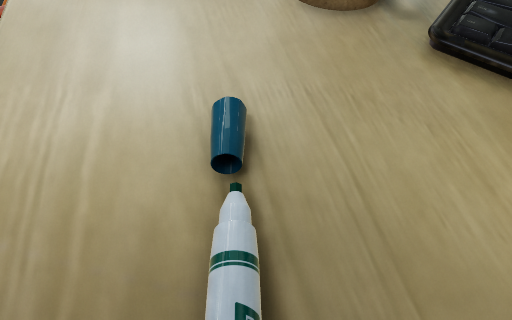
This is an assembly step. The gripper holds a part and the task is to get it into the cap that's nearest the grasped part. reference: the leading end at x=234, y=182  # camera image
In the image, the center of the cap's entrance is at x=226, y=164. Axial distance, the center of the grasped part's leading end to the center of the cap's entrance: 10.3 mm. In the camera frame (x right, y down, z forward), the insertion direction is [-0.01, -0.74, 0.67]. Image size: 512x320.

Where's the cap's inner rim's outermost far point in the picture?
x=226, y=173
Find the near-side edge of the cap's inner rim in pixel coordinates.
x=226, y=153
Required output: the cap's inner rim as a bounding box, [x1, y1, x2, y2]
[211, 154, 241, 173]
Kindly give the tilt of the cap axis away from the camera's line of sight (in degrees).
49 deg
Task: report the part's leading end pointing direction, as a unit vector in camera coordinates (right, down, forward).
[-0.02, -0.72, 0.69]
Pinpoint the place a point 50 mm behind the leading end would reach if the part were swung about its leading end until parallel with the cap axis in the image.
x=231, y=301
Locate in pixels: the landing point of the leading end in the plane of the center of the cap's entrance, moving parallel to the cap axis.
x=235, y=164
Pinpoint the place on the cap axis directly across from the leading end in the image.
x=225, y=182
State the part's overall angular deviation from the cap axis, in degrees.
2 deg
